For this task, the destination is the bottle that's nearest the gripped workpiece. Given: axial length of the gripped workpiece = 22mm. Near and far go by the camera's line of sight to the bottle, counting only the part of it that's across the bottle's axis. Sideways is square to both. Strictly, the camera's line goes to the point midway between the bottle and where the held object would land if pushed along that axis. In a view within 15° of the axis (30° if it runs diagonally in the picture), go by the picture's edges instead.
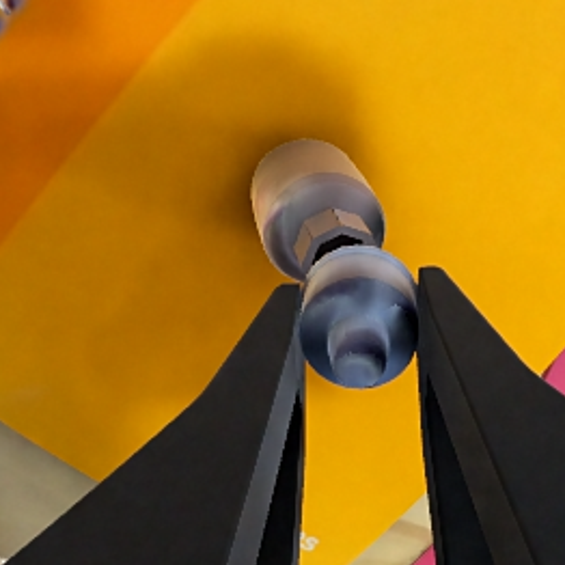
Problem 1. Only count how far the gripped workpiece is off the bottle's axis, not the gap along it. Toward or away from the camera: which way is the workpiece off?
Away from the camera

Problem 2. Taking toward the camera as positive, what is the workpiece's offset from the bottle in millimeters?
-0.7 mm

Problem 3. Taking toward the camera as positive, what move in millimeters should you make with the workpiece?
0.7 mm

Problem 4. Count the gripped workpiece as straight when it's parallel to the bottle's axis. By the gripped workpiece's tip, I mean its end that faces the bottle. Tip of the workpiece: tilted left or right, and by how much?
Right by 9°

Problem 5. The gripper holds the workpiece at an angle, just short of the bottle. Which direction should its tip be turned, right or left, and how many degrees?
Left, 9 degrees

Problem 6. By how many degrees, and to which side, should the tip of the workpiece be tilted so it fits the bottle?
9° to the left

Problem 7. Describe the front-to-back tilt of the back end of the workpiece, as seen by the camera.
Leaning toward the camera

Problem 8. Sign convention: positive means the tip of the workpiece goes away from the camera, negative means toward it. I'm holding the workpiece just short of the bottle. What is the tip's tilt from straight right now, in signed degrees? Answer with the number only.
9
